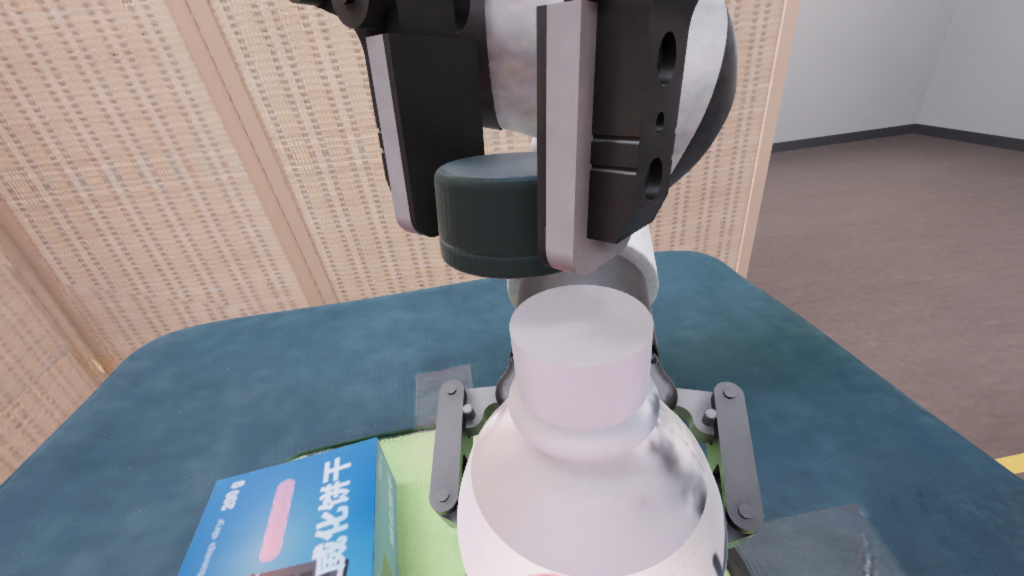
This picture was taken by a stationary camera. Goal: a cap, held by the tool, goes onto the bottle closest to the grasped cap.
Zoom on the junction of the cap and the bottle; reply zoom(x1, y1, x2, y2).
zoom(310, 100, 730, 520)
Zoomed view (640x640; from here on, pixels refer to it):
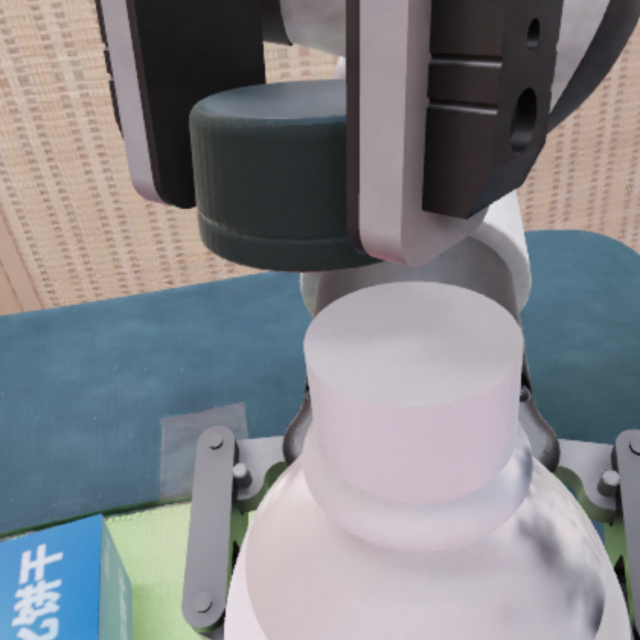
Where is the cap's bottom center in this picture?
(315, 226)
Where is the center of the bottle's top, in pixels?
(410, 334)
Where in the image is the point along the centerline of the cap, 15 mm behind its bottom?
(310, 117)
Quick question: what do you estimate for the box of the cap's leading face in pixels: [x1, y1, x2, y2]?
[200, 191, 432, 274]
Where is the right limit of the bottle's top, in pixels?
(521, 327)
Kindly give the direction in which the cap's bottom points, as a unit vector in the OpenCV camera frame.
[0.05, 0.90, 0.43]
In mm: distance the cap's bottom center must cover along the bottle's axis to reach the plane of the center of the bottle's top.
9.3 mm
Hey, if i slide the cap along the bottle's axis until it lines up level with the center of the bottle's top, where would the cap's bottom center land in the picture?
(321, 285)
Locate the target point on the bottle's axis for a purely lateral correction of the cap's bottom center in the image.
(408, 269)
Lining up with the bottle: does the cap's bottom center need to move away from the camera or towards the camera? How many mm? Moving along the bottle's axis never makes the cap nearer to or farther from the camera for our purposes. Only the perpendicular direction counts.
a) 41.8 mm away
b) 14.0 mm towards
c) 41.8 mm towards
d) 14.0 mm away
b
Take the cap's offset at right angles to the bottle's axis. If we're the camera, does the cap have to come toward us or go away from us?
toward us
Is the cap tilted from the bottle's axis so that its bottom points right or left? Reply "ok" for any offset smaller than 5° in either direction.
ok
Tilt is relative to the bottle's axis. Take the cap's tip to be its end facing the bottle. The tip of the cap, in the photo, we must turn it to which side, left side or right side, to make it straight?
right
